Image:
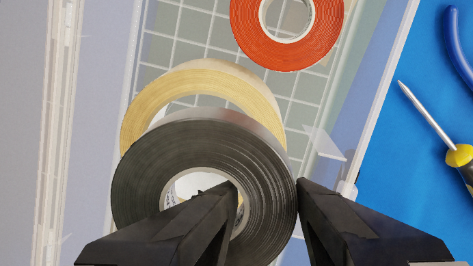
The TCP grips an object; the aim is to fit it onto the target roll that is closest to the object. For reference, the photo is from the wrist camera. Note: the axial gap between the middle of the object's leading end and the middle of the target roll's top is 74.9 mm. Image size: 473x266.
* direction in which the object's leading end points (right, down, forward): [0.00, -0.30, 0.95]
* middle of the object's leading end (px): x=210, y=187
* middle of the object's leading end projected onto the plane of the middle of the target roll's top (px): x=224, y=134
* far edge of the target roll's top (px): x=181, y=220
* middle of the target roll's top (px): x=203, y=151
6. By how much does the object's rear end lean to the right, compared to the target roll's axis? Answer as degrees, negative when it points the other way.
-1
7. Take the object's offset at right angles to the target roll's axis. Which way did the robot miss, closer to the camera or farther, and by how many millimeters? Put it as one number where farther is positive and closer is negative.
-16 mm
